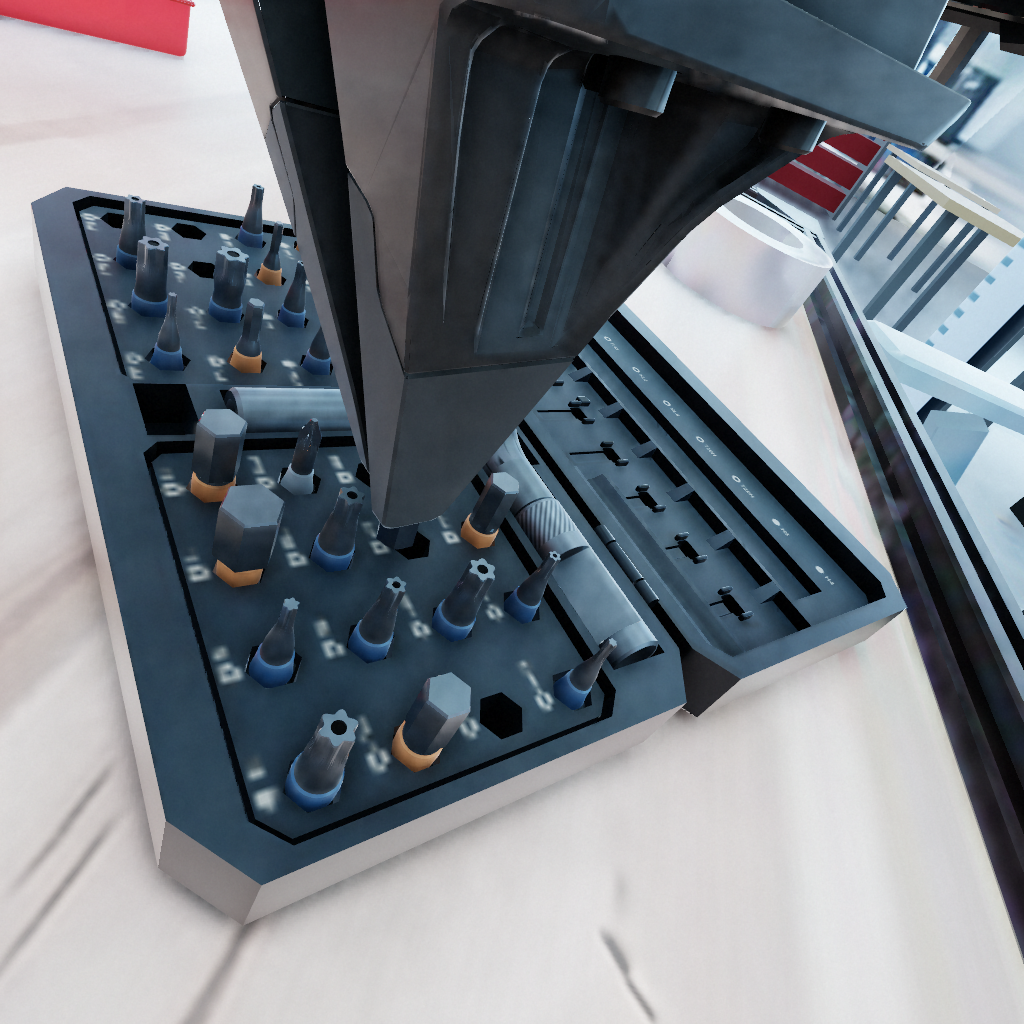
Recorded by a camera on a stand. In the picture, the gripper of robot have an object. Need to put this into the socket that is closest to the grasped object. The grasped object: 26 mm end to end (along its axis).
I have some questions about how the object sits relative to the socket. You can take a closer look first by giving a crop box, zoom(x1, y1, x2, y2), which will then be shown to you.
zoom(310, 470, 470, 630)
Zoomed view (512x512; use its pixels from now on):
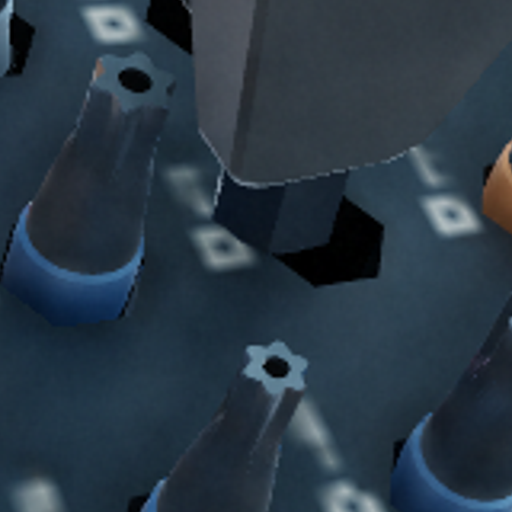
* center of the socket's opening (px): [323, 235]
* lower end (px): [270, 217]
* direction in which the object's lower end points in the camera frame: [-0.31, 0.74, 0.59]
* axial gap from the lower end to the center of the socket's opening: 2.8 mm
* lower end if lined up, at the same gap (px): [337, 203]
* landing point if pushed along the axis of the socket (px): [256, 250]
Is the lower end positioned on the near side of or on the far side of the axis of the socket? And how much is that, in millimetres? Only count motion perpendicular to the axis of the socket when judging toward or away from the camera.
3.1 mm to the near side
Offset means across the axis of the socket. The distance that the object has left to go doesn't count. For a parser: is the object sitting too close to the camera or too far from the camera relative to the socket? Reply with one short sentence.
It is too close to the camera.
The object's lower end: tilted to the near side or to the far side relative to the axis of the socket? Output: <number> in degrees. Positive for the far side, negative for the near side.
-3
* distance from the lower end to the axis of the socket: 4.4 mm
